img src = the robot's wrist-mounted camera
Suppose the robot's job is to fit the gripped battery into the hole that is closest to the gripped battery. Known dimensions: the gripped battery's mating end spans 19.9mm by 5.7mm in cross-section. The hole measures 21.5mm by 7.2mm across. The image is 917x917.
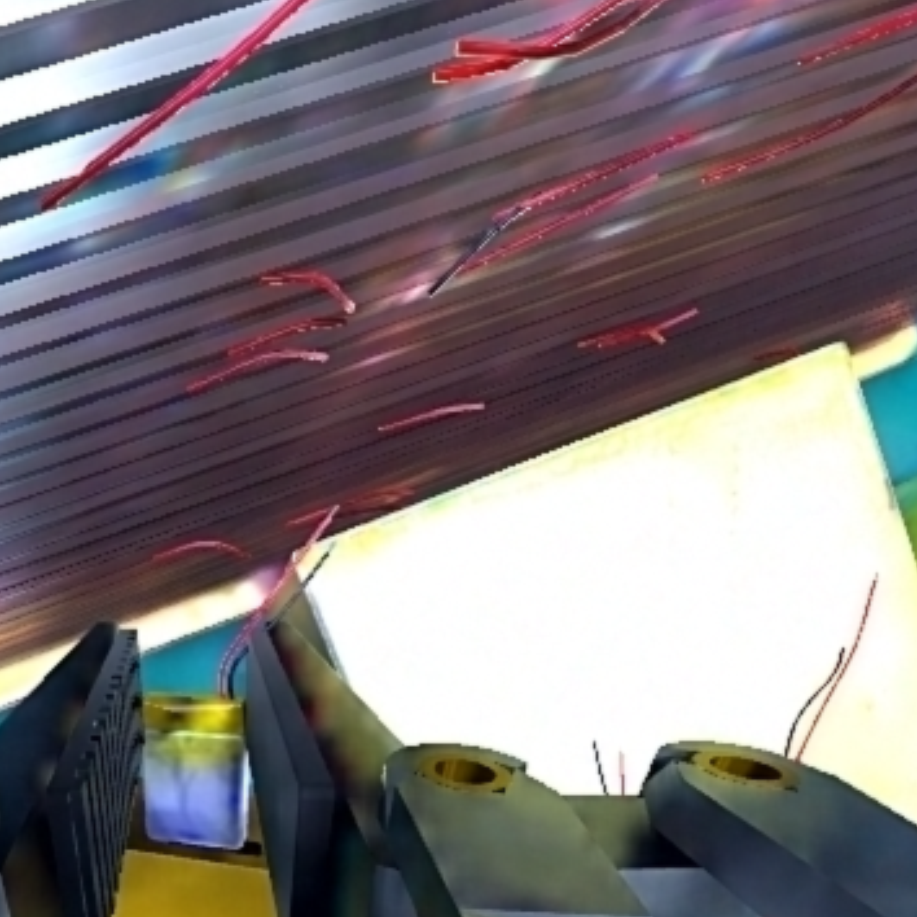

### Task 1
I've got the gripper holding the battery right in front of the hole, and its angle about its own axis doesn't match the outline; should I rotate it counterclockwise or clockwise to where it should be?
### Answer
Rotate it 14° counterclockwise.
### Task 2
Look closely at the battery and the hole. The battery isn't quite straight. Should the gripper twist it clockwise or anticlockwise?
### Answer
anticlockwise
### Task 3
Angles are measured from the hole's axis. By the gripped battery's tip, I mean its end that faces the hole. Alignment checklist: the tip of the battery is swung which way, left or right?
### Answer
right
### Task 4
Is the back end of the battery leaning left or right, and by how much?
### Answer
Left, 10°
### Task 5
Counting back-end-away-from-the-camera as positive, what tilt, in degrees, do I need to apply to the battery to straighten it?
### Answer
2 degrees
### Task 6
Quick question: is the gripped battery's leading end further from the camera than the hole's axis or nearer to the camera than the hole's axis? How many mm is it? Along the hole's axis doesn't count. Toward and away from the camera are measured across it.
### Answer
Nearer, 4 mm
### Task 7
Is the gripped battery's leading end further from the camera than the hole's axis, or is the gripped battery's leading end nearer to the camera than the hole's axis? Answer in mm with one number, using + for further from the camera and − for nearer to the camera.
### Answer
-4
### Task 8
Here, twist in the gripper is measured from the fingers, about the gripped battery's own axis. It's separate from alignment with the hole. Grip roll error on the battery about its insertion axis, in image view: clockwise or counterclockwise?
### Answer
clockwise
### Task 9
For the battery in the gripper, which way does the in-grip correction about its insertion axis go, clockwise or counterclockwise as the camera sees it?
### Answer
counterclockwise
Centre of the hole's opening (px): (212, 842)
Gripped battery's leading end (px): (196, 840)
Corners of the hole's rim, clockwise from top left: (162, 827), (260, 842), (263, 857), (160, 842)
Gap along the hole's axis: 2 mm
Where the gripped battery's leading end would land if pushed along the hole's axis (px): (195, 847)
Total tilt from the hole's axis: 10 degrees
